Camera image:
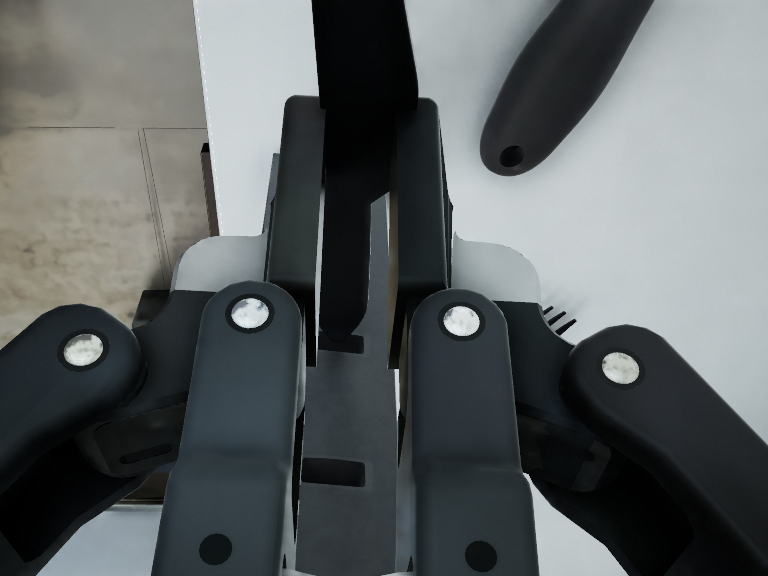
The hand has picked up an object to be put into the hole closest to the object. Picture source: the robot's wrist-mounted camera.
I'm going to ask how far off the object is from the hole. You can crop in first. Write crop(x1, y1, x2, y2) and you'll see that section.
crop(240, 260, 400, 420)
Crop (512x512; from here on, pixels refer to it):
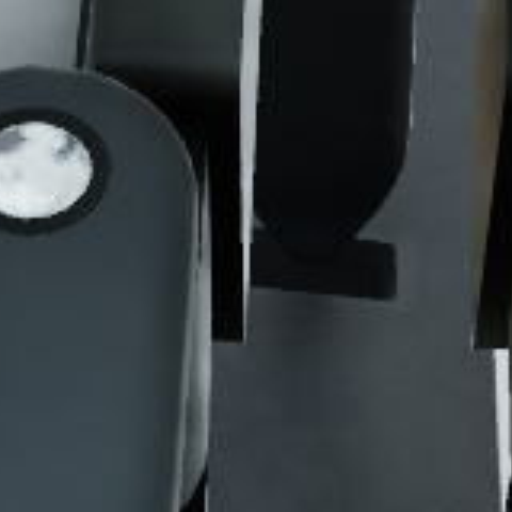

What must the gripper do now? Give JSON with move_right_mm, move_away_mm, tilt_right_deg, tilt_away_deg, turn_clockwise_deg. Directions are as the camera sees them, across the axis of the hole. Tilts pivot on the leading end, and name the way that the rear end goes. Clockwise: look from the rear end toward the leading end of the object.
{"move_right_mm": 0.1, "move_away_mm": 0.3, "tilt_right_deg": 2, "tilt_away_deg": 31, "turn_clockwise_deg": 3}

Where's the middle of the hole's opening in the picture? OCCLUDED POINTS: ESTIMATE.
(309, 262)

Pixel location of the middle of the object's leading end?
(310, 250)

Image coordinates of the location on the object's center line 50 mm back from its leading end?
(321, 42)

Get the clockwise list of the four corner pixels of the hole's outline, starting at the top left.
(223, 222), (396, 241), (396, 301), (219, 283)

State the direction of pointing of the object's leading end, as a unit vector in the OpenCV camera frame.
[-0.07, 0.34, 0.94]

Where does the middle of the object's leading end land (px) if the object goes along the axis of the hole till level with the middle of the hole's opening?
(307, 264)

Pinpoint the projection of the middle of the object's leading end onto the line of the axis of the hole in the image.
(312, 248)
